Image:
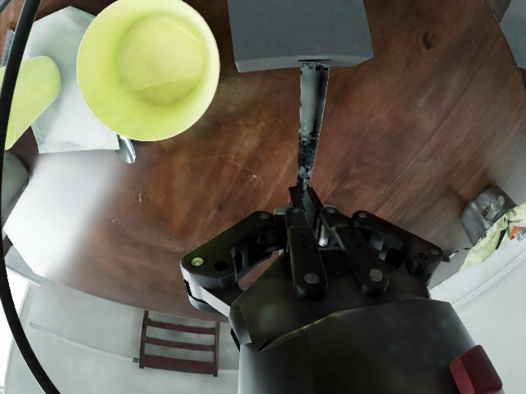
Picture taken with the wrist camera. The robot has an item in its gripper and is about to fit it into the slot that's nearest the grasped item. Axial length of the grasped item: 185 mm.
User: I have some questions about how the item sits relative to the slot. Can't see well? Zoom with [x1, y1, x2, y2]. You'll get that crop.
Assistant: [240, 50, 390, 200]
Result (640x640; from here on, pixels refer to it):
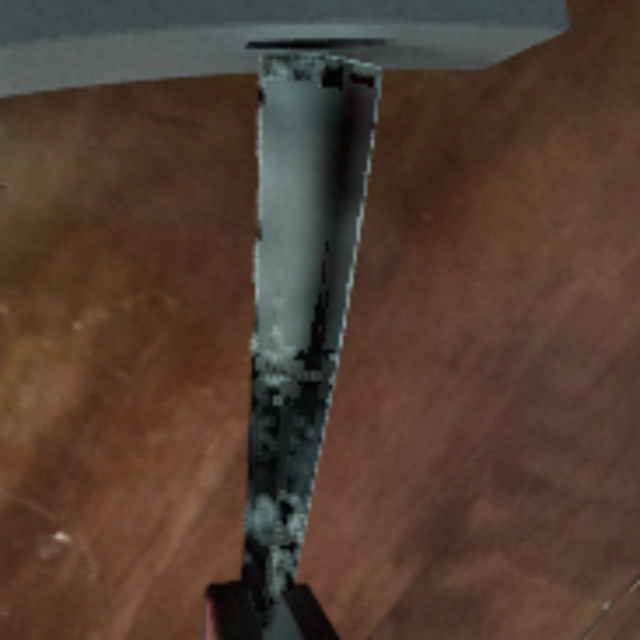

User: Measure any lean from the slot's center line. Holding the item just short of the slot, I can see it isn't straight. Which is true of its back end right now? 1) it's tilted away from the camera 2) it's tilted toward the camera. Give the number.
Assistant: 1

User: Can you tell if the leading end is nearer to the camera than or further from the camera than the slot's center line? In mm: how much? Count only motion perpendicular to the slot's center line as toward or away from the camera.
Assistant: Hard to tell from this view: probably between 1.0 mm nearer and 9.0 mm further. A closer look or another angle would help.

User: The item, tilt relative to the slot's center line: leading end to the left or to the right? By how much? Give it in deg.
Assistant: 10.9 degrees right
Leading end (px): [320, 53]
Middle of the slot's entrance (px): [319, 44]
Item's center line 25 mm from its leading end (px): [308, 217]
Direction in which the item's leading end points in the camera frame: [0.03, -0.86, -0.50]
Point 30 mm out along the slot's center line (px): [343, 245]

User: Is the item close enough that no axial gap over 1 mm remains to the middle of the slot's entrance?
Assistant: Yes
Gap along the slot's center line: 1.0 mm
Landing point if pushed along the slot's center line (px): [319, 47]
